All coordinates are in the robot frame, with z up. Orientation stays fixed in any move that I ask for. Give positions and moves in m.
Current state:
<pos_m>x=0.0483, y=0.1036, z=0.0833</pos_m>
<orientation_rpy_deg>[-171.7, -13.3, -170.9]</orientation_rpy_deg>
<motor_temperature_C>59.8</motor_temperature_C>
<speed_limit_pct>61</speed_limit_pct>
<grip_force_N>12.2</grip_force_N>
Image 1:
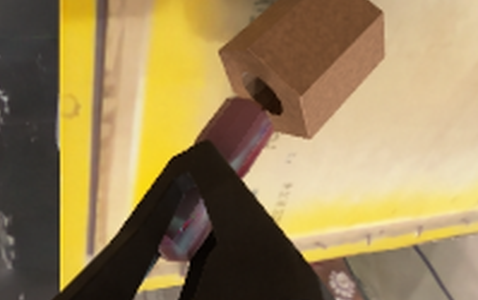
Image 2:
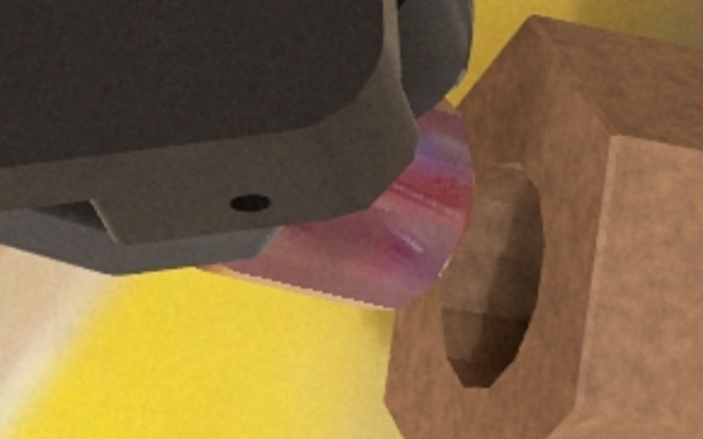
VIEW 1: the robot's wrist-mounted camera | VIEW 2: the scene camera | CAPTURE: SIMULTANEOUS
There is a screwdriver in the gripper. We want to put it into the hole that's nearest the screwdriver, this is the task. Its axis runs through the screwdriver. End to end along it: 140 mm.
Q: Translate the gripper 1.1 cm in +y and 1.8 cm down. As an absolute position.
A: x=0.0483, y=0.1146, z=0.0653
